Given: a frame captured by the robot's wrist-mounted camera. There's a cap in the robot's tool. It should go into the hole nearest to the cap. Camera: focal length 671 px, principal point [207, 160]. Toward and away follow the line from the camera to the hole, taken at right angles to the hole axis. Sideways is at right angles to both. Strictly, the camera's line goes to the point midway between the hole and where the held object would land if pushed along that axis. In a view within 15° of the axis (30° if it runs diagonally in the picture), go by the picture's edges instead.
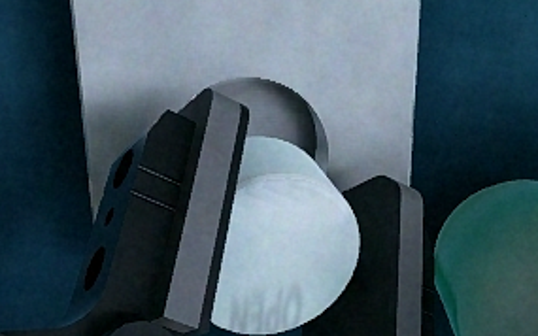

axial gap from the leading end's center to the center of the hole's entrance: 12.2 mm
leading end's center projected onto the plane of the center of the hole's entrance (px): [239, 190]
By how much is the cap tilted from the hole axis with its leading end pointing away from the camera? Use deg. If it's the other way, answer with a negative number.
-7.7
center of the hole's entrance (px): [245, 161]
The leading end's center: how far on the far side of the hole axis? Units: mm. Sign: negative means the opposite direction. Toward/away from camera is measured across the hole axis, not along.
5.3
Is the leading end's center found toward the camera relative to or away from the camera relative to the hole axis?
away
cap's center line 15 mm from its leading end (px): [271, 257]
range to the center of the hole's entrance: 13.2 cm
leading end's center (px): [248, 214]
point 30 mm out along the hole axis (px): [271, 221]
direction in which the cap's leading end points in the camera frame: [-0.20, -0.39, 0.90]
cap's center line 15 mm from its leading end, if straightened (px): [261, 249]
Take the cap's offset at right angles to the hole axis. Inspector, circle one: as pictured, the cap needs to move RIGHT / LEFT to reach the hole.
Right
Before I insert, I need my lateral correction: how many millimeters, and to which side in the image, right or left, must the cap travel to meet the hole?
3.1 mm, right
